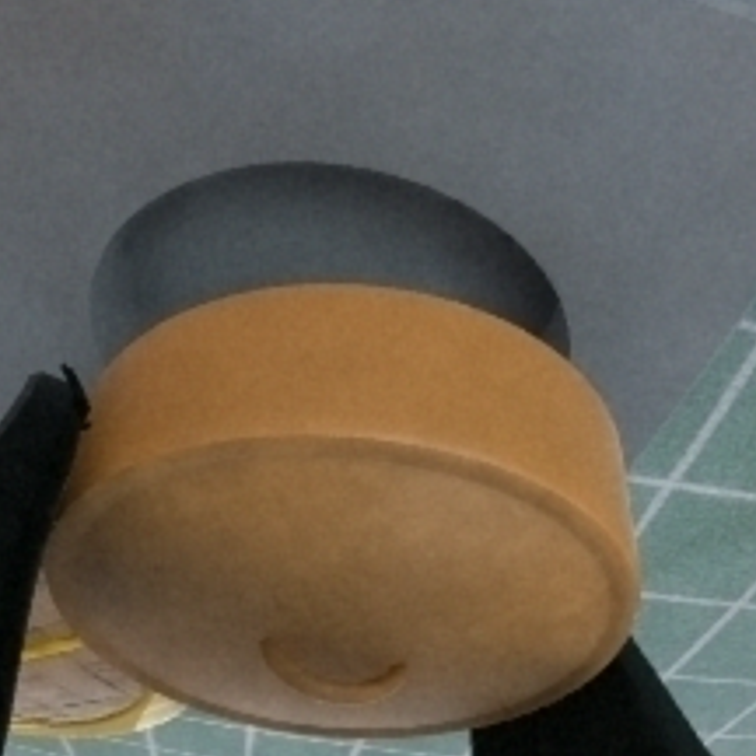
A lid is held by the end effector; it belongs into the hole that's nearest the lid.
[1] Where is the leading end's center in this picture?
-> [348, 489]
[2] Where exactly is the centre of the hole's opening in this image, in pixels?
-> [324, 356]
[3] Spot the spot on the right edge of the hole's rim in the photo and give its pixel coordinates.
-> [561, 391]
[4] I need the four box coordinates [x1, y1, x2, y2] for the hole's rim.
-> [89, 161, 569, 490]
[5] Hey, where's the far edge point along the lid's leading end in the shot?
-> [325, 620]
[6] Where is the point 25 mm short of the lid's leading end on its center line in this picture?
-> [332, 690]
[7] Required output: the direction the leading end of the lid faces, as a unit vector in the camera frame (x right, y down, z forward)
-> [0.06, -0.70, 0.71]
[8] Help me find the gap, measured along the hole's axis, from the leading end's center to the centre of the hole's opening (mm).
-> 21.5 mm
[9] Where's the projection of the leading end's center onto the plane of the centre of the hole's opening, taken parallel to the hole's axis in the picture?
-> [366, 347]
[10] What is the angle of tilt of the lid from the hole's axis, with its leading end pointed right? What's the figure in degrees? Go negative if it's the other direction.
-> -2
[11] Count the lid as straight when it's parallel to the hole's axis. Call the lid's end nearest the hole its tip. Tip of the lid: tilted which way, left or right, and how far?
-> 2° to the left
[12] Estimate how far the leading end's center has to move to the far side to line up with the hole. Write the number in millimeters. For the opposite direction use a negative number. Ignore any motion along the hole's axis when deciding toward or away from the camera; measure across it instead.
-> 2.8
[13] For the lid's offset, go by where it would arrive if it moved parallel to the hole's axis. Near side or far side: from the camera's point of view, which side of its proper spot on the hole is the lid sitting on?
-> Near side
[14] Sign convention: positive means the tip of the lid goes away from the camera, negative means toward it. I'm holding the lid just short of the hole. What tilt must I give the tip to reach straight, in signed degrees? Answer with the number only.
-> -4
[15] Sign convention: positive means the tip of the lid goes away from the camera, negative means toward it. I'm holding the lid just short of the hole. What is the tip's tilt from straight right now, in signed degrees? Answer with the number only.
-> 4
